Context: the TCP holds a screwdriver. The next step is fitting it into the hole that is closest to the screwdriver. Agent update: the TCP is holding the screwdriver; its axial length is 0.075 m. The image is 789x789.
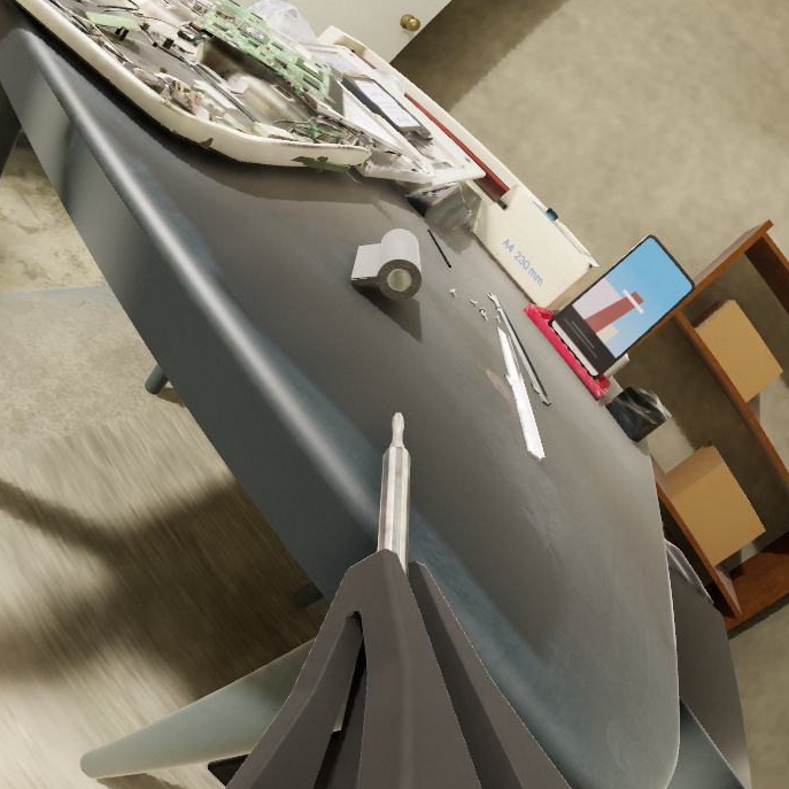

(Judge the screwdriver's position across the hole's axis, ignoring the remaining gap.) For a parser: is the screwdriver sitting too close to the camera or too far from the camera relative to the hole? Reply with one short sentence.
It is too far from the camera.
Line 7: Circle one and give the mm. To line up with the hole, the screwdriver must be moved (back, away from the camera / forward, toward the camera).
Forward, toward the camera, 6.4 mm
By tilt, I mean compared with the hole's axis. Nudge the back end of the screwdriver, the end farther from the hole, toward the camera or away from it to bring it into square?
Toward the camera
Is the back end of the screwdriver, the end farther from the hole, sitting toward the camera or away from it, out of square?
Away from it
